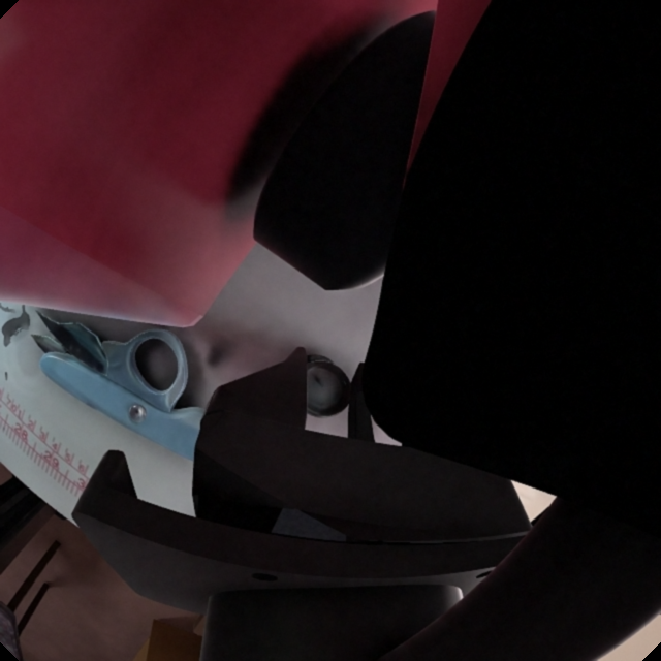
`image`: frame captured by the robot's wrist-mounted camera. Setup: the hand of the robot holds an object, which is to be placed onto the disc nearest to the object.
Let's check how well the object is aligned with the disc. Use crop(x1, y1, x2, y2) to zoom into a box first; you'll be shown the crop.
crop(270, 330, 400, 460)
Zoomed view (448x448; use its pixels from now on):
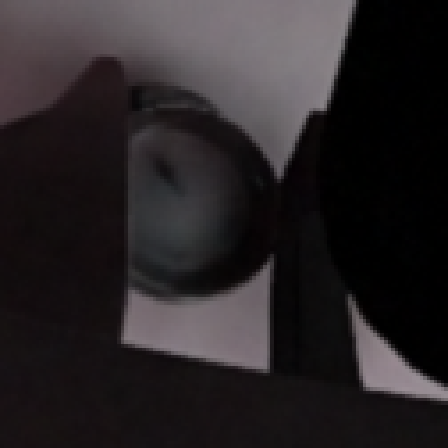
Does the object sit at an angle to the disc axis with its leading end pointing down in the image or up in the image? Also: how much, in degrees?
28° down
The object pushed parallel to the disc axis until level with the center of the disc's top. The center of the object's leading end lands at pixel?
x=153, y=187
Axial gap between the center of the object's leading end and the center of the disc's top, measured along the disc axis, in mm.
15.6 mm
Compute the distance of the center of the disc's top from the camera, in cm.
15.8 cm
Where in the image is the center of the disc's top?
x=155, y=187
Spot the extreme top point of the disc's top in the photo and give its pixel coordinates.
x=154, y=85
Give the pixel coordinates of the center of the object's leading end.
x=180, y=205
